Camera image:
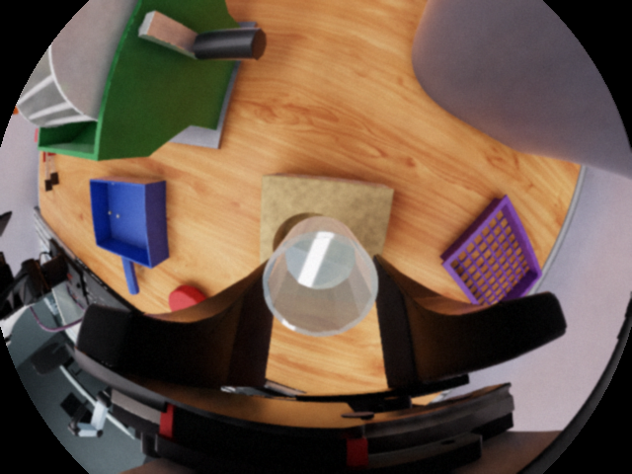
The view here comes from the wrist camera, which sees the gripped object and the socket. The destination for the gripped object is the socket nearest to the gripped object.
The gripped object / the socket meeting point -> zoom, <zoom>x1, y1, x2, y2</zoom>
<zoom>230, 140, 430, 340</zoom>
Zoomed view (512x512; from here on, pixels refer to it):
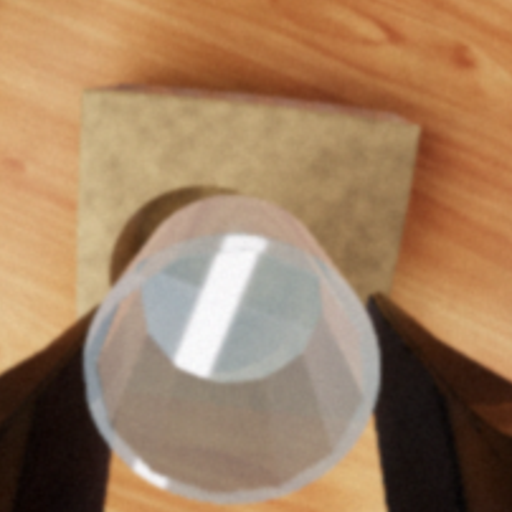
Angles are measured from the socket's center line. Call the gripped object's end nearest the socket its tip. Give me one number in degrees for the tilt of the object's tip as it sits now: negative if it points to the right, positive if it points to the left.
+3°
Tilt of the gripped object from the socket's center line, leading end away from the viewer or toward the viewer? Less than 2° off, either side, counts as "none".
away
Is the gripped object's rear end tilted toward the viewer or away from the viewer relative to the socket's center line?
toward
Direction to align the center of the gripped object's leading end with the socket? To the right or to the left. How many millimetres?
8 mm left
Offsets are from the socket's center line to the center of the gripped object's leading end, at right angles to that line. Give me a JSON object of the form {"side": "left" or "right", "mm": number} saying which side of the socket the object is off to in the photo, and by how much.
{"side": "right", "mm": 8}
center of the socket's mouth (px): [206, 284]
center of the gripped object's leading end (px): [231, 292]
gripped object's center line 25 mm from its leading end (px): [231, 318]
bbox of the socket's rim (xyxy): [109, 185, 307, 371]
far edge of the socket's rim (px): [182, 367]
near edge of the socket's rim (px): [234, 189]
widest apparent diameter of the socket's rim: 200 px
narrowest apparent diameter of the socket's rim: 184 px
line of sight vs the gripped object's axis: 16°
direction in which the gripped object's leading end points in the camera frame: [0.02, -0.20, 0.98]
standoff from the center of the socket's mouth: 5 mm
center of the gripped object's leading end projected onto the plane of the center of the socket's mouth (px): [233, 286]
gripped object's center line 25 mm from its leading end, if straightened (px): [223, 328]
